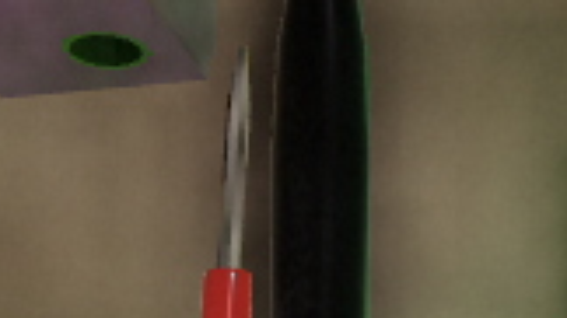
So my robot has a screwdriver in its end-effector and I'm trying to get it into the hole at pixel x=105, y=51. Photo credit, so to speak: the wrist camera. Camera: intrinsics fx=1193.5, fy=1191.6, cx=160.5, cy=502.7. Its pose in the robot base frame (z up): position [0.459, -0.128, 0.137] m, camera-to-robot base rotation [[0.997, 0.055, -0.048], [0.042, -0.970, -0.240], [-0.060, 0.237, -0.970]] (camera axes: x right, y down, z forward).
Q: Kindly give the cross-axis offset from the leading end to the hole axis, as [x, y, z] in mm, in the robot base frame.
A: [-13.4, -0.5, -1.6]

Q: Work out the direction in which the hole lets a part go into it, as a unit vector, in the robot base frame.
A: [0.00, 0.96, -0.28]

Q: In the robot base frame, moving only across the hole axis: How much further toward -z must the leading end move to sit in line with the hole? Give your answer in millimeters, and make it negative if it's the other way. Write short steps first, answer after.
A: Move to the right ≈ -13.3 mm, along [1.00, -0.02, -0.06]
Move away from the viewer ≈ 2.5 mm, along [-0.06, -0.28, -0.96]
z: -13.3 × -0.06 + 2.5 × -0.96 = -1.6 mm
Final answer: 1.6

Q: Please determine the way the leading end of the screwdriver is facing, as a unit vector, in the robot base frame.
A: [0.01, 0.96, -0.29]

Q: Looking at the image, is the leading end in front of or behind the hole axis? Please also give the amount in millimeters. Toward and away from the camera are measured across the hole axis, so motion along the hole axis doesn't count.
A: 2.5 mm in front

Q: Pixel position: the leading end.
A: (242, 49)

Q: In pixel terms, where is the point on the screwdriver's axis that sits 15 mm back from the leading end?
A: (232, 201)

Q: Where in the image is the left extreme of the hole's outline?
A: (68, 48)

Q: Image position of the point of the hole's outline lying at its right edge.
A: (142, 53)

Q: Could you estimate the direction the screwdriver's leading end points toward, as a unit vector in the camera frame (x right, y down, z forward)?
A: [0.07, -1.00, 0.05]

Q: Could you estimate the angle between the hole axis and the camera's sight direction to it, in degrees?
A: 67

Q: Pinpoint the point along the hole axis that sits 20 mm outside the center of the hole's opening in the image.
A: (93, 251)

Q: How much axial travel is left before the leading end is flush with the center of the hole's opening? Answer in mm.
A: 0.0 mm

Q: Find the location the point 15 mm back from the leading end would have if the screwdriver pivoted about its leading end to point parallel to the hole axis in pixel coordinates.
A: (233, 202)

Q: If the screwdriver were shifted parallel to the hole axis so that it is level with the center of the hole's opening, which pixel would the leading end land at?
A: (242, 48)
